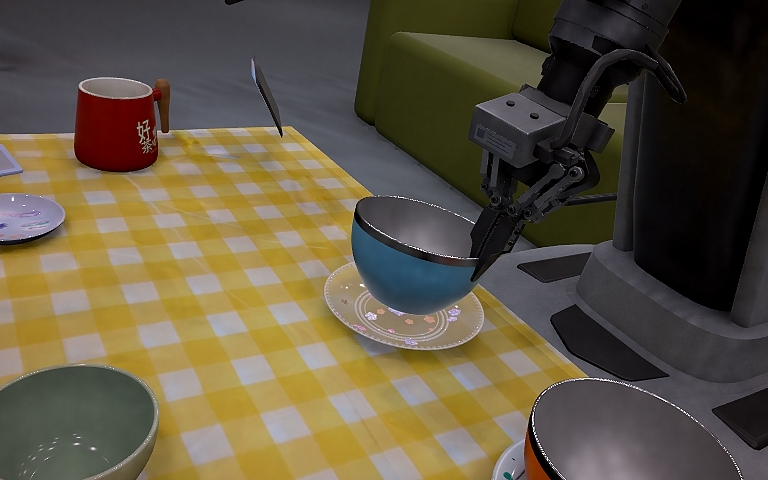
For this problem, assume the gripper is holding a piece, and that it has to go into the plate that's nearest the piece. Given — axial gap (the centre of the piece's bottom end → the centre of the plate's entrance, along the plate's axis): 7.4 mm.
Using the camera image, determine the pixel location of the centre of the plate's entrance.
[404, 298]
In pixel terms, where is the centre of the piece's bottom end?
[403, 295]
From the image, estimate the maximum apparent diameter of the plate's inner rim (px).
155 px
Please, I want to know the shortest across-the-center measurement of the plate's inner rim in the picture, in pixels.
81 px
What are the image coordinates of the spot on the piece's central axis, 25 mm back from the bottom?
[411, 270]
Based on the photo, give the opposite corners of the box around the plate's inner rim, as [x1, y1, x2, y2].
[328, 260, 480, 345]
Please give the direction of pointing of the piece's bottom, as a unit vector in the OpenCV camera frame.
[-0.27, 0.89, 0.36]
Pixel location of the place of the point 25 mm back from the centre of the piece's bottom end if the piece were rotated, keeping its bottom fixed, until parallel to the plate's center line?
[409, 270]
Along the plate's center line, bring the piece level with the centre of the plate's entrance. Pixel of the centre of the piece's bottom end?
[402, 302]
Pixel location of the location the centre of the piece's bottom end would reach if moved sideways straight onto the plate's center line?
[406, 291]
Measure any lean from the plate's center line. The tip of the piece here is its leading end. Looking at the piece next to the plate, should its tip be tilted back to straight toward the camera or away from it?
Its tip should be tilted back away from the camera.
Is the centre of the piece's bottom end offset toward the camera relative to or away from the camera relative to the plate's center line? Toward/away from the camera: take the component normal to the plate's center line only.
Toward
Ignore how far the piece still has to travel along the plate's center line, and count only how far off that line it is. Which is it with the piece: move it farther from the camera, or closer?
Move it farther from the camera, 6.4 mm.
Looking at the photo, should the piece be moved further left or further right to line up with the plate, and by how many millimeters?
Further right, 1.5 mm
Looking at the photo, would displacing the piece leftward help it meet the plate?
No
